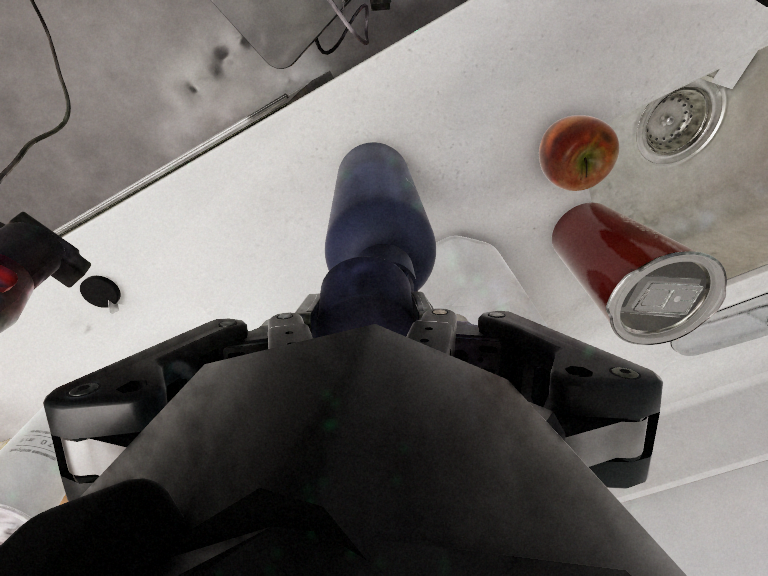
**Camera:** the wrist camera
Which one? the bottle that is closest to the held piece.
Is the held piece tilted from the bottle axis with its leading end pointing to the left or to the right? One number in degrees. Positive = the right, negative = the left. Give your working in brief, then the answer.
Leading end at [366, 292]
20 mm back along its center line: [366, 321]
If it were straight, that would be at [366, 316]
The difference has a component of 1.0 px to the left
At about 2.32 px/mm, that's 1.0 / 2.32 = 0.4 mm
Its rear end leans asin(0.4 / 20) = 1° that way, so its leading end points to the right
So: 1
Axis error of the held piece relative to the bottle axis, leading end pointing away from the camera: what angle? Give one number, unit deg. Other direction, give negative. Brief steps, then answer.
Leading end at [366, 292]
20 mm back along its center line: [366, 321]
If it were straight, that would be at [366, 316]
The difference has a component of 5.2 px further from the camera
At about 1.88 px/mm, that's 5.2 / 1.88 = 2.8 mm
Its rear end leans asin(2.8 / 20) = 8° that way, so its leading end points nearer to the camera
So: -8
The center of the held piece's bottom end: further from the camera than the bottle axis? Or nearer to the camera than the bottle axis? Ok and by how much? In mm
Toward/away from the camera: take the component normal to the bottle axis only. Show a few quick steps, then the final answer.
Leading end at [366, 292], bottle at [384, 290]
Gap along the axis ≈ 24.7 mm
Pushed straight on, it lands at [365, 267]
Its miss has a component of 24.6 px nearer to the camera
Scale that way ≈ 1.61 px/mm
Offset = 24.6 / 1.61 = 15.3 mm
So: 15.3 mm nearer
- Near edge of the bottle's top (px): [382, 260]
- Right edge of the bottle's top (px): [417, 288]
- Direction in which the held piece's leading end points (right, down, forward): [-0.03, -0.64, 0.77]
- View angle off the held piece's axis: 40°
